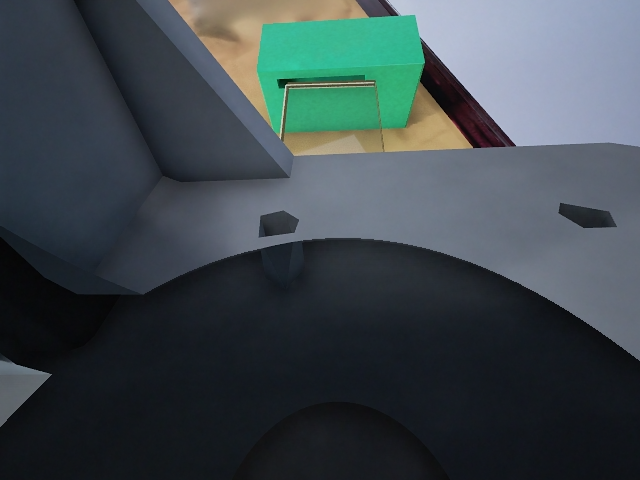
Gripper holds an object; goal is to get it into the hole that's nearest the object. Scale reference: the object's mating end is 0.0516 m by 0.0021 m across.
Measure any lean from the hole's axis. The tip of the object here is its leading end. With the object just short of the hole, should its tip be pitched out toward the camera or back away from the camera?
Out toward the camera

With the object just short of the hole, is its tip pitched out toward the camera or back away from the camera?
Back away from the camera

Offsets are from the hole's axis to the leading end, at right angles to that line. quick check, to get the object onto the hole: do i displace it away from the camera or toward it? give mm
away from the camera, 13.0 mm

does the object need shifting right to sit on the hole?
no

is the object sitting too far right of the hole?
yes

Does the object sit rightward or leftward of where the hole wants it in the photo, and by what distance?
Rightward, 5.6 mm
